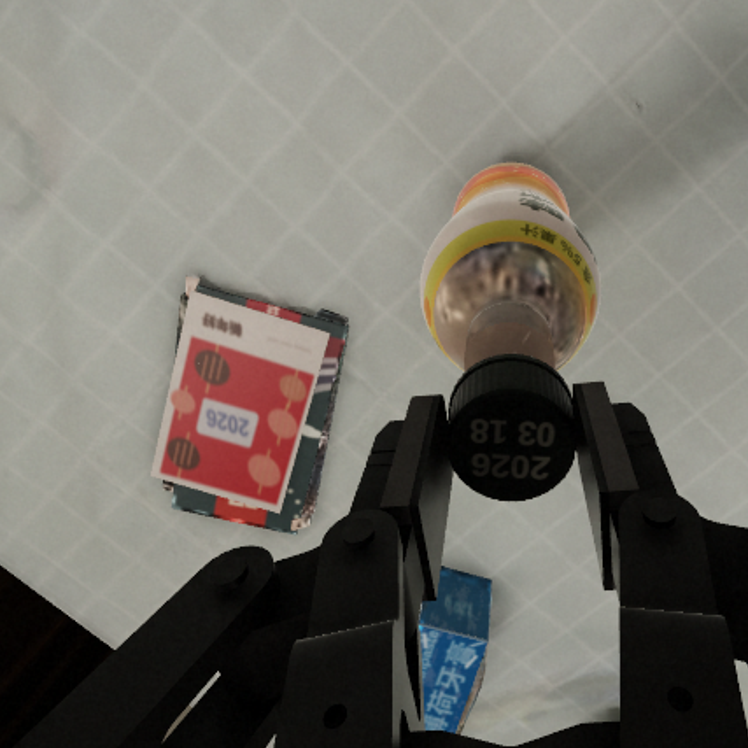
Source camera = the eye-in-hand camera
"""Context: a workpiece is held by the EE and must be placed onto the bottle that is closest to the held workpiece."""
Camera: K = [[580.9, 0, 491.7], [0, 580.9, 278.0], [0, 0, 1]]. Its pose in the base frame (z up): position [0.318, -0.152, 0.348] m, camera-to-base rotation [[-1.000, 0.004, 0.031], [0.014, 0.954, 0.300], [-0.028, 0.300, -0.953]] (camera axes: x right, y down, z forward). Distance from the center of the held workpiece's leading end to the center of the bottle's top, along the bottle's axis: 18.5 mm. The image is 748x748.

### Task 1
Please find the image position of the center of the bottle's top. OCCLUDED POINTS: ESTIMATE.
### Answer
[509, 364]

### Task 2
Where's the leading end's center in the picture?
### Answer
[511, 409]

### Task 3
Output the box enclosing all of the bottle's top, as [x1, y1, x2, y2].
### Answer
[463, 322, 555, 404]

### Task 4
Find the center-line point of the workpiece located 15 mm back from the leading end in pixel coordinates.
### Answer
[511, 445]

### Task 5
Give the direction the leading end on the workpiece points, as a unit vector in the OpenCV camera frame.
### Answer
[0.03, -0.31, 0.95]

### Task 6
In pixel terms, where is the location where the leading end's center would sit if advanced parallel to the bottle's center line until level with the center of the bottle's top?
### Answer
[511, 375]

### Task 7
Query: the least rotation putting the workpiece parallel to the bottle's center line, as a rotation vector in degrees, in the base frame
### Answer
[1, 0, 0]

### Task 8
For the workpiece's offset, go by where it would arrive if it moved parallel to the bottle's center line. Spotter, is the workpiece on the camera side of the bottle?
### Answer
No

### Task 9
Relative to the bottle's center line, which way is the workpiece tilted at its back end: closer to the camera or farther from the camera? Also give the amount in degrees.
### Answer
farther, 1°

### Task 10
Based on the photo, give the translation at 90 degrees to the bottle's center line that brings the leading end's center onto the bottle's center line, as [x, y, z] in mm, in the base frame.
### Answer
[0.5, -3.2, 0.0]

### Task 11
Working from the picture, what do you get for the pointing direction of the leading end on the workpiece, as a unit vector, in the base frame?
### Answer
[0.00, -0.01, -1.00]

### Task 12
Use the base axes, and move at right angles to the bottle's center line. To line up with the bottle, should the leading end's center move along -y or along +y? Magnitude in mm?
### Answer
-y, 3.2 mm

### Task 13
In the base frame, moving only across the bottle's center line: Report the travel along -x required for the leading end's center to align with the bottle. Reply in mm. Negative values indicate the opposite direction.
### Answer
-0.5
